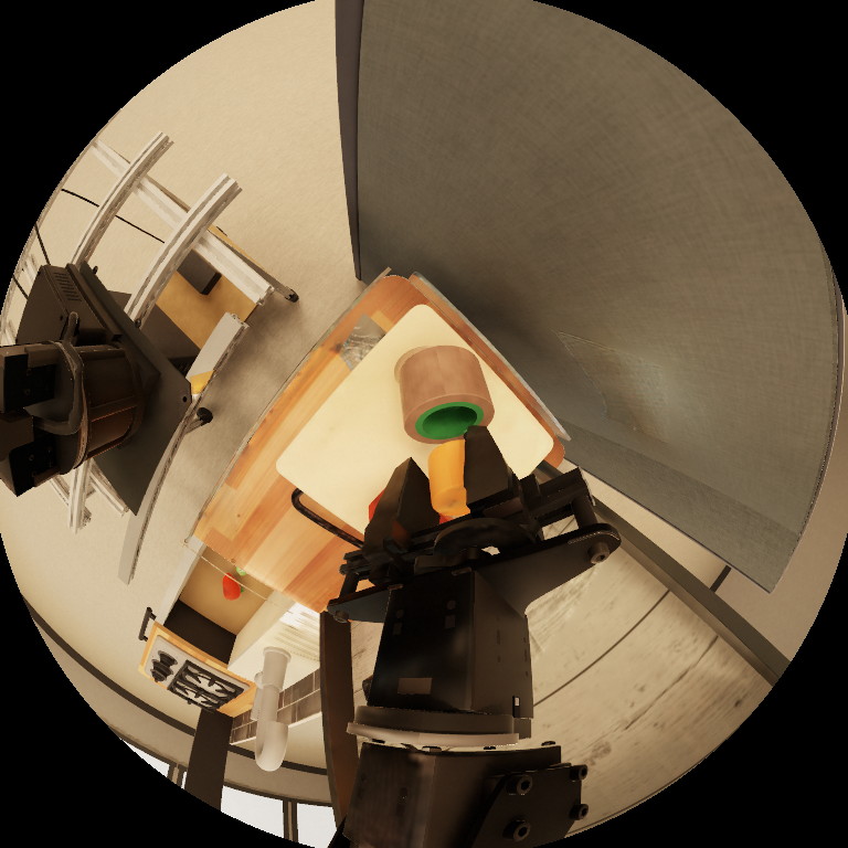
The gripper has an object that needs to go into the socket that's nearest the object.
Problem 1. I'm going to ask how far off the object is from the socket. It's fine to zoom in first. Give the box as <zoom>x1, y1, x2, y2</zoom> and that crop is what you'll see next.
<zoom>330, 380, 520, 570</zoom>
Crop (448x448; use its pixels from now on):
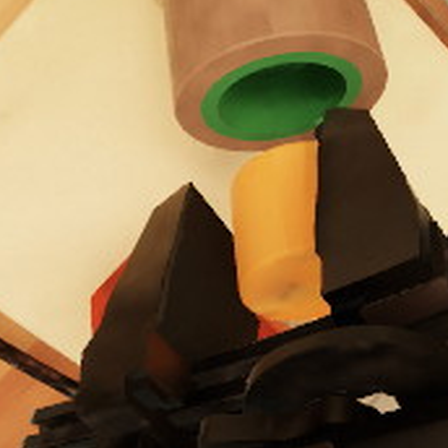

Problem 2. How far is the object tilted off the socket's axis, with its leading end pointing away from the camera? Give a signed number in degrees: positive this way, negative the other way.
+14

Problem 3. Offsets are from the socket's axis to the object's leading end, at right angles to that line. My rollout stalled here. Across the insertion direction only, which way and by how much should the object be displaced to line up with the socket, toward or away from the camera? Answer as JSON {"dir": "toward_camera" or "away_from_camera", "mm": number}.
{"dir": "toward_camera", "mm": 3}

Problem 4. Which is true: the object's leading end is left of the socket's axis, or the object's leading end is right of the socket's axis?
Left
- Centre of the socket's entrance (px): (282, 100)
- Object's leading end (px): (295, 183)
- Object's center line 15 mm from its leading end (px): (306, 244)
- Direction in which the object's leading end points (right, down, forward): [-0.08, -0.70, 0.71]
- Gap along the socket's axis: 1.8 cm
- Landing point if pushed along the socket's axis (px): (280, 107)
